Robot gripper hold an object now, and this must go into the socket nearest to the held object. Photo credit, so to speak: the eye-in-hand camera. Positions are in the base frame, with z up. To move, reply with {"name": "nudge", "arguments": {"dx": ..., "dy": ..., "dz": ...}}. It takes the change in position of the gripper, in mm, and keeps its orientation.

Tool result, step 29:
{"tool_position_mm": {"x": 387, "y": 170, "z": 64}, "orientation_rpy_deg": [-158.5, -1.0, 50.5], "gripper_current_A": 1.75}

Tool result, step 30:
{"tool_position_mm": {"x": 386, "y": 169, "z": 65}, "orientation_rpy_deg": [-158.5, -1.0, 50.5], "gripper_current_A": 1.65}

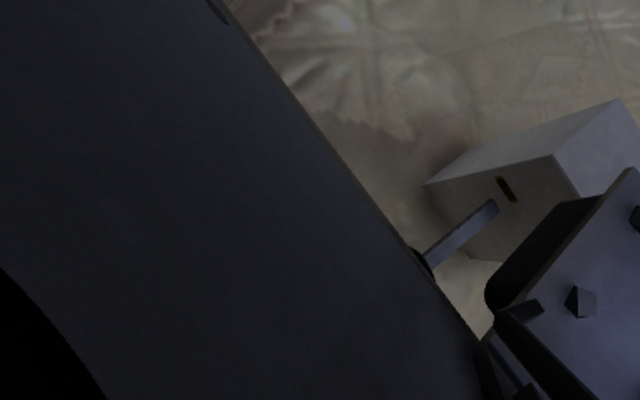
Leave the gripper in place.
{"name": "nudge", "arguments": {"dx": 0, "dy": 0, "dz": 0}}
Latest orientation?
[-158.5, -1.0, 50.5]
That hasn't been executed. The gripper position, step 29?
{"x": 387, "y": 170, "z": 64}
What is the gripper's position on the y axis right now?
169
